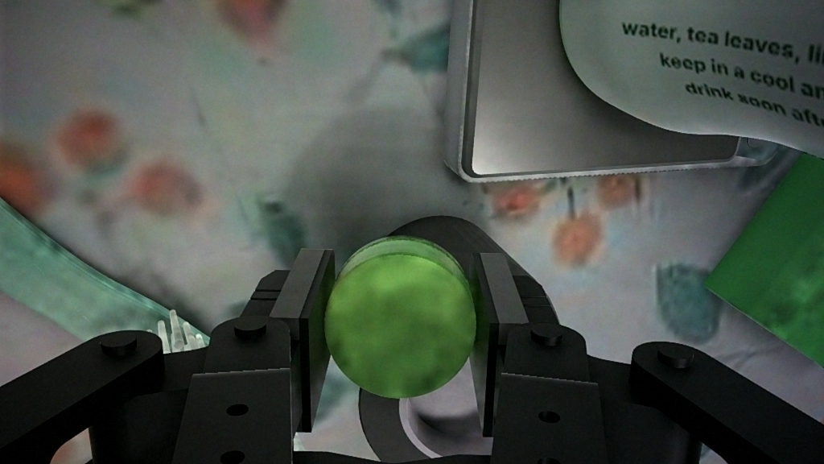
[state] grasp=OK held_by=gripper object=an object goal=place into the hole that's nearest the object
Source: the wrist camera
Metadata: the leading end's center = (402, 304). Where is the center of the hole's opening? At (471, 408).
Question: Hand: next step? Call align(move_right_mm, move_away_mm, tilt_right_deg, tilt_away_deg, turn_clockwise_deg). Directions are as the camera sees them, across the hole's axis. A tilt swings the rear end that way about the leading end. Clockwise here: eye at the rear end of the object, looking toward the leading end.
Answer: align(14.8, 37.3, -1, 10, 0)

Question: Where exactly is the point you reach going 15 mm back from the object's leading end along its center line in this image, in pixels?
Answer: (400, 325)

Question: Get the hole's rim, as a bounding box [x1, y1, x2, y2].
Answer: [406, 351, 535, 461]

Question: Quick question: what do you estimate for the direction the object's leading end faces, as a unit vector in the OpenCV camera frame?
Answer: [0.01, -0.18, 0.98]

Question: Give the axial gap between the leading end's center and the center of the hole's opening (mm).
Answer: 14.9 mm

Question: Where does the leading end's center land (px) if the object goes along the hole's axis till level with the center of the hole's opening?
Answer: (403, 276)
